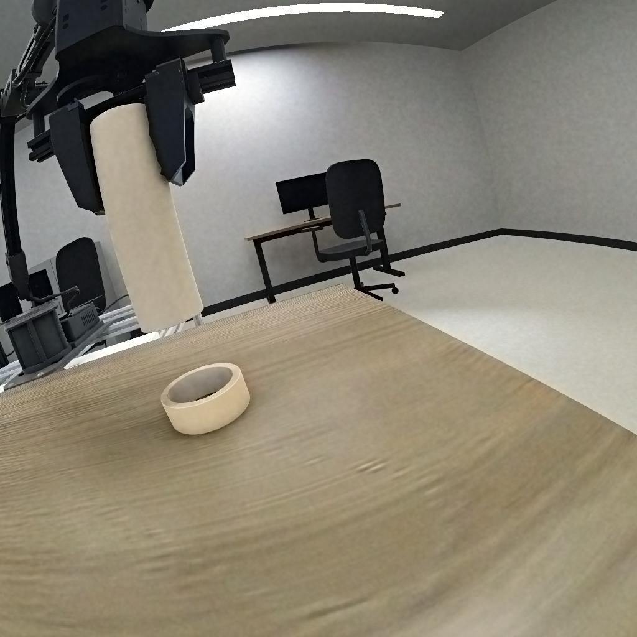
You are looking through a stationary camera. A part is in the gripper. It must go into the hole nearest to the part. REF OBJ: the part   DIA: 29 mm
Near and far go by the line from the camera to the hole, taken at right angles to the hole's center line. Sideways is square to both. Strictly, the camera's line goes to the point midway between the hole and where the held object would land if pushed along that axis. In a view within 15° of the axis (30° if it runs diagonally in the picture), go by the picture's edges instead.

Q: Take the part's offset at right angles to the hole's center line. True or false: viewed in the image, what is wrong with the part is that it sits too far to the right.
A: False
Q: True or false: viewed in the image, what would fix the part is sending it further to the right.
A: True
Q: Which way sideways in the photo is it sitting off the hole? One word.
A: left
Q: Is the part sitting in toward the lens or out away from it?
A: in
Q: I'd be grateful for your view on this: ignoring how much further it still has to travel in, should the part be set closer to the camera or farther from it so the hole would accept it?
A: farther
